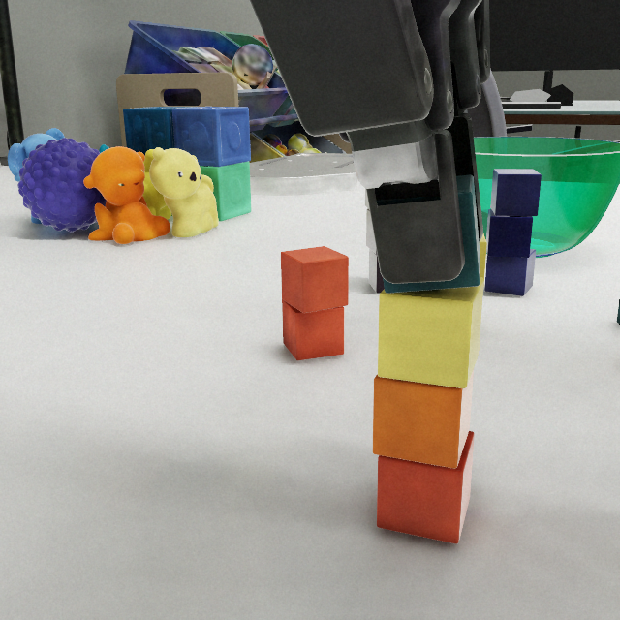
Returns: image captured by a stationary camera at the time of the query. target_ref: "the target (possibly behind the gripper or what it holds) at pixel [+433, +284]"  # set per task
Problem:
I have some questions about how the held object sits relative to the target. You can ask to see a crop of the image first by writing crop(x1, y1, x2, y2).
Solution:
crop(340, 140, 520, 320)
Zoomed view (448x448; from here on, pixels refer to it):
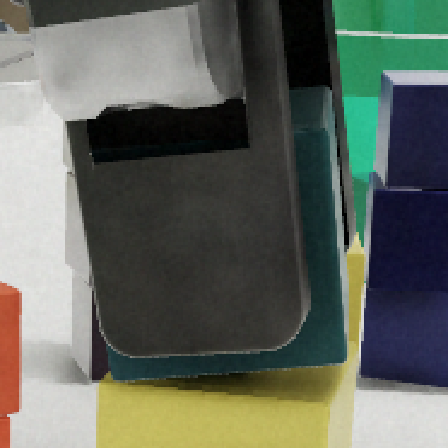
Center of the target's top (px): (232, 360)
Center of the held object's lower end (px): (234, 337)
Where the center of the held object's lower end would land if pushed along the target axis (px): (233, 360)
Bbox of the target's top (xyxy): [93, 322, 360, 405]
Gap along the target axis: 2.7 mm
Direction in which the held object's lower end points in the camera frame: [0.16, 0.93, 0.34]
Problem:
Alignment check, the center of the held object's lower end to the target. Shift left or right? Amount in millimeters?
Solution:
0.2 mm left
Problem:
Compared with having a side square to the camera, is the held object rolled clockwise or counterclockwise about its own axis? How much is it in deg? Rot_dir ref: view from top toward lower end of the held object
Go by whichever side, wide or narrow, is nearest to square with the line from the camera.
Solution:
6° clockwise
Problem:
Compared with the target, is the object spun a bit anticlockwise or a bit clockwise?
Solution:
anticlockwise
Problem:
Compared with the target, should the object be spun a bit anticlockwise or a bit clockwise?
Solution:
clockwise
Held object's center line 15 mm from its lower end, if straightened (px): (241, 208)
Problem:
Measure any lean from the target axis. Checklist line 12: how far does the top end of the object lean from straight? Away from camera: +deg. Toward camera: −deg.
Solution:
-3°
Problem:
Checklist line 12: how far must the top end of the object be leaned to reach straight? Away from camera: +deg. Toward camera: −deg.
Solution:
3°
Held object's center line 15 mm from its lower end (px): (221, 210)
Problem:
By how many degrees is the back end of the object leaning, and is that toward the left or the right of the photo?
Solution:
8°, toward the left.
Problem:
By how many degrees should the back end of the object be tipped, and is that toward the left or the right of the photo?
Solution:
8°, toward the right.
